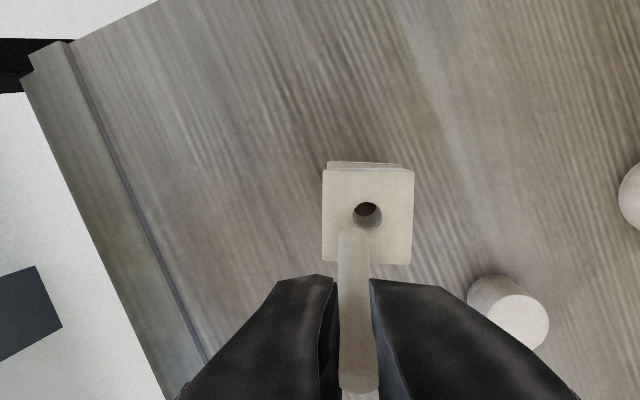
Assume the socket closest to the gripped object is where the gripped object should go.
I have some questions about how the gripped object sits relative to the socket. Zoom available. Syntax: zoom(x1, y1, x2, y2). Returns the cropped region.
zoom(260, 140, 430, 310)
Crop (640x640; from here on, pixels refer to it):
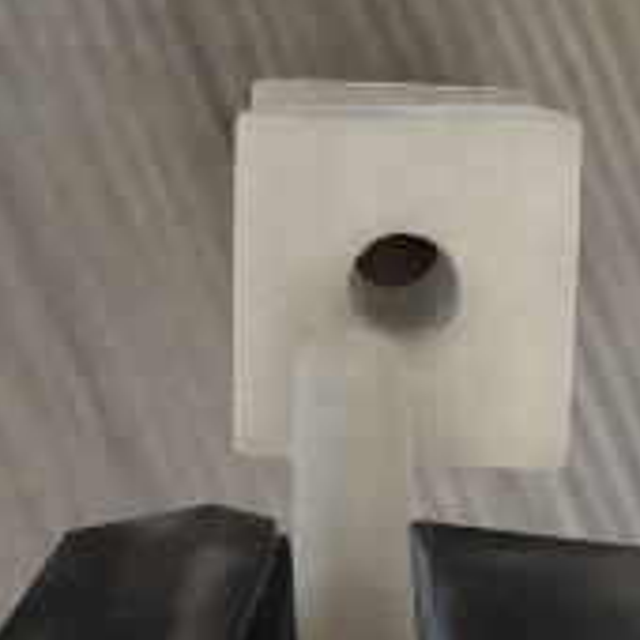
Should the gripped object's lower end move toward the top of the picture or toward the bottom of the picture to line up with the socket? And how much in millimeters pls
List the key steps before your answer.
Leading end at [349, 367], socket at [404, 288]
Gap along the axis ≈ 6.6 mm
Pushed straight in, it lands at [350, 350]
Its miss has a component of 63.2 px toward the bottom of the picture
Scale that way ≈ 11.49 px/mm
Offset = 63.2 / 11.49 = 5.5 mm
Answer: Up, 5.5 mm
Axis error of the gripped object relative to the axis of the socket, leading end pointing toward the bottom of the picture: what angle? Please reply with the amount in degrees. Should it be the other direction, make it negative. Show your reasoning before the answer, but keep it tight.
Leading end at [349, 367]
20 mm back along its center line: [356, 543]
If it were straight, that would be at [347, 434]
The difference has a component of 116.1 px toward the bottom of the picture
At about 14.4 px/mm, that's 116.1 / 14.4 = 8.1 mm
Its rear end leans asin(8.1 / 20) = 24° that way, so its leading end points toward the top of the picture
Answer: -24
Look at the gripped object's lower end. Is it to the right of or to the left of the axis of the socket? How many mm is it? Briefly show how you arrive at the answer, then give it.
Leading end at [349, 367], socket at [404, 288]
Gap along the axis ≈ 6.6 mm
Pushed straight in, it lands at [350, 350]
Its miss has a component of 53.3 px left
Scale that way ≈ 11.74 px/mm
Offset = 53.3 / 11.74 = 4.5 mm
Answer: Left, 4.5 mm
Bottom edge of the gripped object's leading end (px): [348, 409]
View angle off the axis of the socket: 10°
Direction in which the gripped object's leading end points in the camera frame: [0.06, -0.51, 0.86]
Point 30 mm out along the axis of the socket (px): [420, 366]
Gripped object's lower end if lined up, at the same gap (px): [407, 301]
